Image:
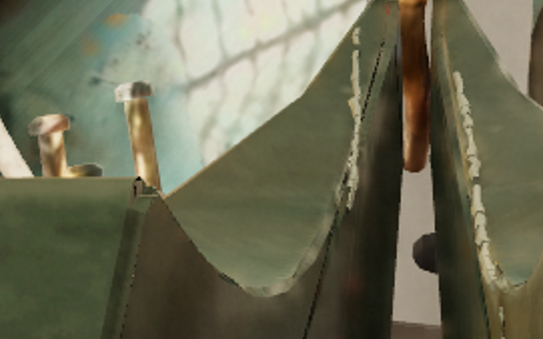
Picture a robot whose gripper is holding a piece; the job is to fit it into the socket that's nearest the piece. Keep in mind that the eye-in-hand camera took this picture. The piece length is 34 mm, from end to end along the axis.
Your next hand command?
Shift the piece 3.9 mm right and 3.0 mm away from the camera. Then push it straight in.
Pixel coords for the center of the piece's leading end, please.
[413, 162]
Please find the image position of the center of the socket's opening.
[439, 253]
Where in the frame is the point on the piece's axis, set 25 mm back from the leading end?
[413, 19]
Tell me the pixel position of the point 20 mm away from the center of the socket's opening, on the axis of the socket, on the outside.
[444, 161]
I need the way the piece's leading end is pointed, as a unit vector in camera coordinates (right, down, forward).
[-0.02, 0.76, 0.64]
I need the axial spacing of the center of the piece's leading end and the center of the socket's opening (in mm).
23.1 mm
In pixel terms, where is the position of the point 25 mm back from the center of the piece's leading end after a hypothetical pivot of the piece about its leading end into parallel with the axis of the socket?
[417, 22]
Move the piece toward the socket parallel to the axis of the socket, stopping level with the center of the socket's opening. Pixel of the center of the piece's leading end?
[409, 270]
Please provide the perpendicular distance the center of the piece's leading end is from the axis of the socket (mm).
4.9 mm
